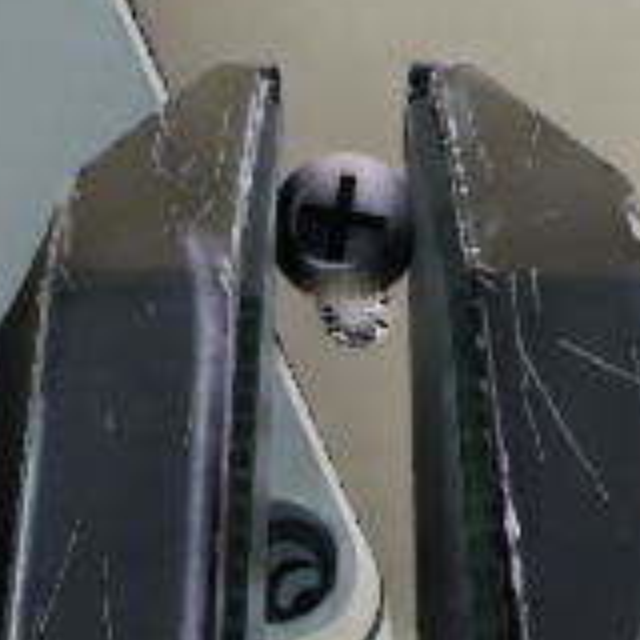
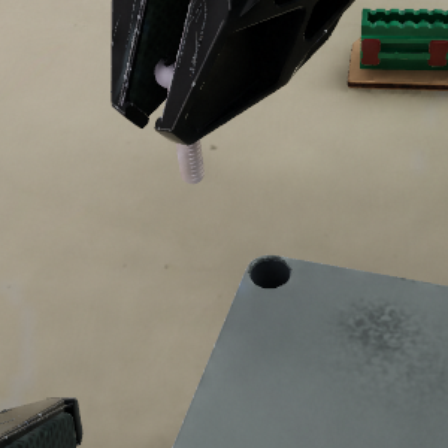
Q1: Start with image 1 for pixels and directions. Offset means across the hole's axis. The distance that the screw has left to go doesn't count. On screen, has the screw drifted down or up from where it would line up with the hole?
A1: Up
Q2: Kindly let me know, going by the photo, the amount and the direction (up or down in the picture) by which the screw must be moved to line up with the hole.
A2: Down, 10.7 mm
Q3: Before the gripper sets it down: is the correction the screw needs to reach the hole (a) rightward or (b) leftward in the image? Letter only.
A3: b
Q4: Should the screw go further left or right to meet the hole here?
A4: left
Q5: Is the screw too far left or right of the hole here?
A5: right
